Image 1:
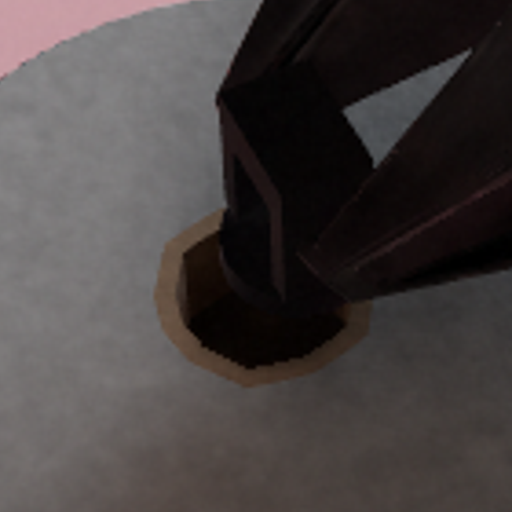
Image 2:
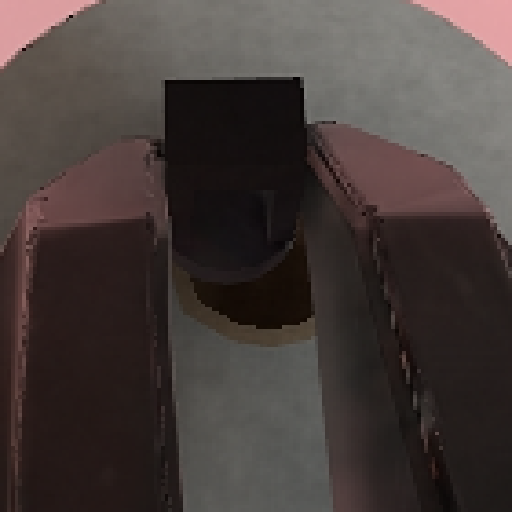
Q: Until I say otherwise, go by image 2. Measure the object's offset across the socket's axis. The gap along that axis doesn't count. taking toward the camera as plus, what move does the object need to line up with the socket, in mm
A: -2 mm
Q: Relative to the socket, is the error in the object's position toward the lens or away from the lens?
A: Toward the lens
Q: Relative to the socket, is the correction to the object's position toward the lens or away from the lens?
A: Away from the lens
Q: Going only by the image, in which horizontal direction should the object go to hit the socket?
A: Rightward
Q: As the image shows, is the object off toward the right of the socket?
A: No
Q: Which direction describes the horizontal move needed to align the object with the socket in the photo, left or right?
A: Right
